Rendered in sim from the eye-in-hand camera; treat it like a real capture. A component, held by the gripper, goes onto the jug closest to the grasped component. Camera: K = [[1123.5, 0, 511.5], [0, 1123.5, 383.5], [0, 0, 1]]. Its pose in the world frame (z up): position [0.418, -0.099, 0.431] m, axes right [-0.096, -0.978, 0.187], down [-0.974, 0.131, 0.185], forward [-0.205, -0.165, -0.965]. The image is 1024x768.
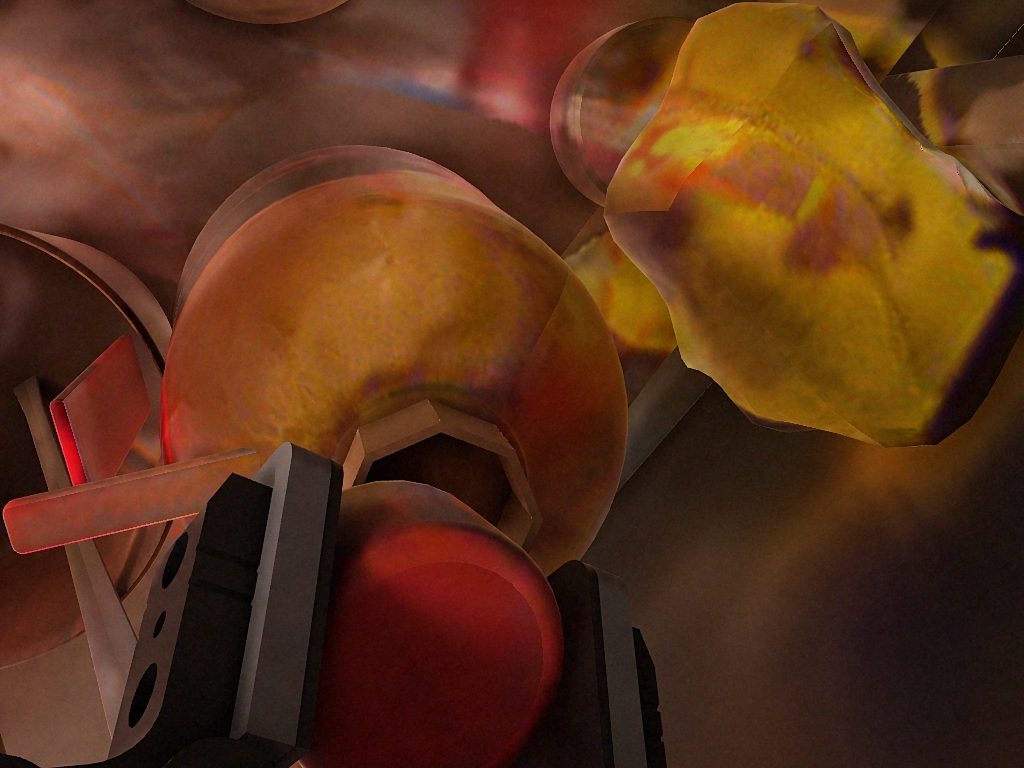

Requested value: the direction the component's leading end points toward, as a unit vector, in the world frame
[0.04, 0.22, -0.98]
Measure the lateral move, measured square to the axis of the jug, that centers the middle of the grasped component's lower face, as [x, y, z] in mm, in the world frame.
[5.8, -10.6, 0.0]
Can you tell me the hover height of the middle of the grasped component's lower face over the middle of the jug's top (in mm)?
12.9
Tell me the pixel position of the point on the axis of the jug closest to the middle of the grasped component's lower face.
(453, 554)
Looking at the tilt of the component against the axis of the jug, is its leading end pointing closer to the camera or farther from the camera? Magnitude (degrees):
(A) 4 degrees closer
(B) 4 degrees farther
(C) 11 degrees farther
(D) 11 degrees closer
A
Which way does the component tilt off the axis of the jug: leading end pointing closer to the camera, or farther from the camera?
Closer
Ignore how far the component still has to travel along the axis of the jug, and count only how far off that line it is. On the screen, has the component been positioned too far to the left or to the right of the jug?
It has been positioned too far to the left.
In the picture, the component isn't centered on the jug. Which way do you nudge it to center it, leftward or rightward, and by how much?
Rightward, 11.4 mm
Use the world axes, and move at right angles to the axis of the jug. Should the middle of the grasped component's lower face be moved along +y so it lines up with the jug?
No
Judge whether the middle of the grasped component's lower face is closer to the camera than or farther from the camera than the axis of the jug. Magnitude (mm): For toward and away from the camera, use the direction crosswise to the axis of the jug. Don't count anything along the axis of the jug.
4.1 mm farther
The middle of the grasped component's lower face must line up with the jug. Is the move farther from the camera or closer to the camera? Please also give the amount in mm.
4.1 mm closer
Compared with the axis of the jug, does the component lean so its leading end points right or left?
Left
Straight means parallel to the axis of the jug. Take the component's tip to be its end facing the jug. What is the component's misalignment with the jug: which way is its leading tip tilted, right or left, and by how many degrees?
Left, 12 degrees
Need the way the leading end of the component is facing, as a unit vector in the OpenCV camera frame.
[-0.40, -0.19, 0.90]
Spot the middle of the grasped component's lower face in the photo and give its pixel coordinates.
(379, 608)
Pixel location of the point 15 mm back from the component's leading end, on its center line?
(415, 653)
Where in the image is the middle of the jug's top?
(440, 524)
